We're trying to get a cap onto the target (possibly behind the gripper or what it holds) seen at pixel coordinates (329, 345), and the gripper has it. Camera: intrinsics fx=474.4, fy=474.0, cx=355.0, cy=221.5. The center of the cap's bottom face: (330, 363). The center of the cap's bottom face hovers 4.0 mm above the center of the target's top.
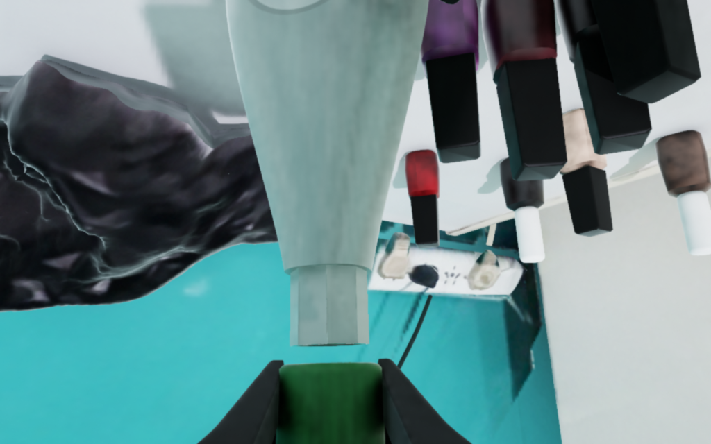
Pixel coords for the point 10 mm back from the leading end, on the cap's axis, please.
(330, 412)
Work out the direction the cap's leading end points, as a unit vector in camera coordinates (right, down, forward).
[-0.02, -0.95, 0.31]
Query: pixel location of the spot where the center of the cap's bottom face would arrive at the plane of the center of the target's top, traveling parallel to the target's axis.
(330, 344)
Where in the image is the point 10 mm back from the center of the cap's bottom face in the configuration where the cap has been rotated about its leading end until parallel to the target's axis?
(331, 412)
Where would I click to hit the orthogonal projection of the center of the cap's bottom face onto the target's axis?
(329, 363)
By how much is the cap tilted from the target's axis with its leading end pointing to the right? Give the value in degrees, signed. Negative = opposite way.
+1
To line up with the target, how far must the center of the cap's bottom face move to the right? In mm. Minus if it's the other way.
-0.2
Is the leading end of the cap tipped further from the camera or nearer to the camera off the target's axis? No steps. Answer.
further
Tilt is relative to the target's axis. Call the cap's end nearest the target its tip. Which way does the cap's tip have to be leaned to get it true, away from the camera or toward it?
Toward
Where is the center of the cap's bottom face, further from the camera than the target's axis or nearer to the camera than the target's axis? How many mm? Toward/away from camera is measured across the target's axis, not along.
Unclear from this view: probably between 12.0 mm nearer and 16.0 mm further. I'd look again from closer, or from another side.
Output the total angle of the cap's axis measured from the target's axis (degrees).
2
